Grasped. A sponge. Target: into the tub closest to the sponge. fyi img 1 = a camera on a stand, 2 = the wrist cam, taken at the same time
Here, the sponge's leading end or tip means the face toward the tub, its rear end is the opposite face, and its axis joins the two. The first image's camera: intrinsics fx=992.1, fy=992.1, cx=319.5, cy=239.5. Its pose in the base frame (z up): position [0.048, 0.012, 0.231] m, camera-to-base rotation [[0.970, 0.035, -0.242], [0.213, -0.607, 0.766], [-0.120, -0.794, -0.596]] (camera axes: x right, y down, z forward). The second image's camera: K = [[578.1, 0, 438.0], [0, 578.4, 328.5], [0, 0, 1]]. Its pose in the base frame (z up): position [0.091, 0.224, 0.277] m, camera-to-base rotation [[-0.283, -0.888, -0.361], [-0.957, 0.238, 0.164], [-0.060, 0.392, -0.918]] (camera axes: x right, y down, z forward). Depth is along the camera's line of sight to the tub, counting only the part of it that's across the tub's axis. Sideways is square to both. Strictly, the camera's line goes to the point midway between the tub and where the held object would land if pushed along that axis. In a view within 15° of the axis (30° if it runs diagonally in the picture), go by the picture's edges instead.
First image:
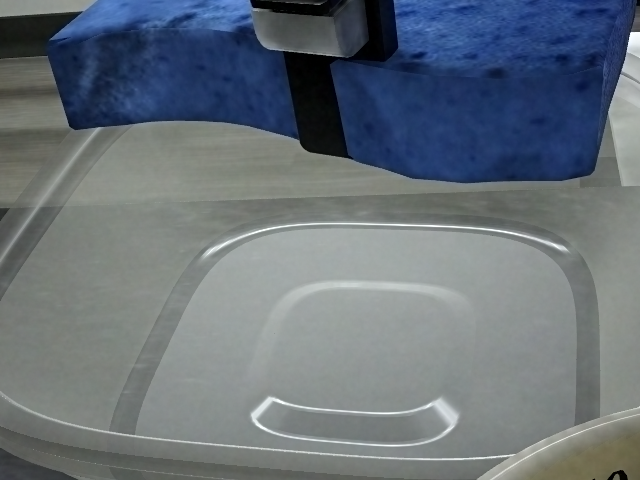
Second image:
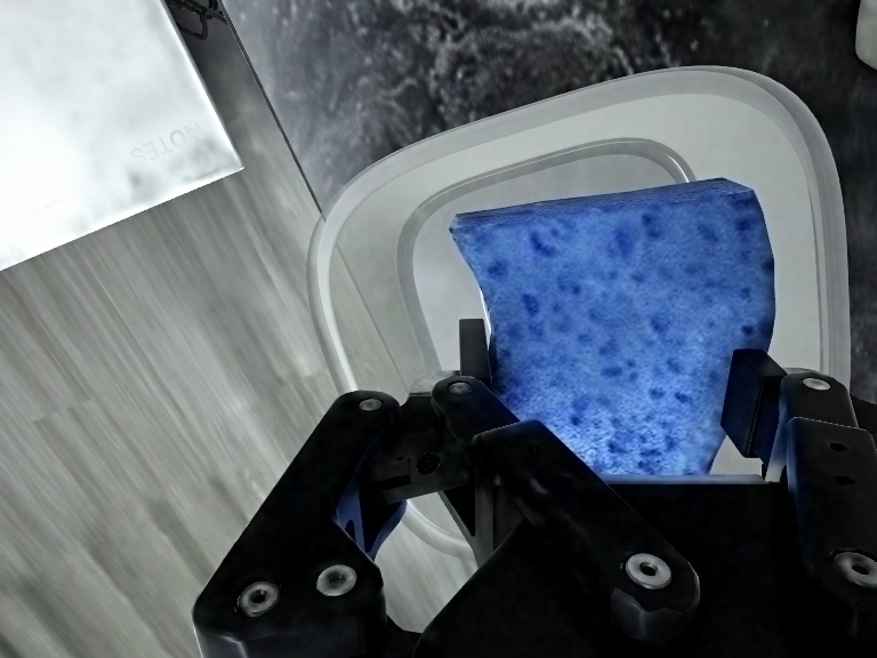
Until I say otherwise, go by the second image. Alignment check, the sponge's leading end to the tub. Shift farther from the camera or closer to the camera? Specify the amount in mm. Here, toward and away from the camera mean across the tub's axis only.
Farther, 8.1 mm
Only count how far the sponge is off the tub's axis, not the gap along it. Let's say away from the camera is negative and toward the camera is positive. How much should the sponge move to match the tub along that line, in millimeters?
-8.1 mm
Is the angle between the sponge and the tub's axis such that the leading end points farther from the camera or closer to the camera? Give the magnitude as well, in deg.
Closer, 1 deg
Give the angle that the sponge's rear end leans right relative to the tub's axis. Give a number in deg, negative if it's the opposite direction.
-1
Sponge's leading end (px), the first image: (360, 75)
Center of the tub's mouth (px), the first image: (342, 200)
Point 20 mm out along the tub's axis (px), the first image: (333, 132)
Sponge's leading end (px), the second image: (589, 387)
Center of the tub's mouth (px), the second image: (579, 359)
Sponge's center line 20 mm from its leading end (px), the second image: (602, 425)
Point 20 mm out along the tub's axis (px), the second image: (589, 386)
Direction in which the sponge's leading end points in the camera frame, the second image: [0.06, -0.40, 0.91]
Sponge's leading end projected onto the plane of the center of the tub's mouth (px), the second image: (572, 340)
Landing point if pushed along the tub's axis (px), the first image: (373, 198)
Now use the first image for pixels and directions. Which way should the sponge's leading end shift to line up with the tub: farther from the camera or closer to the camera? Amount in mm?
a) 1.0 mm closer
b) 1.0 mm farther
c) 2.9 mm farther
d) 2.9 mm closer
b
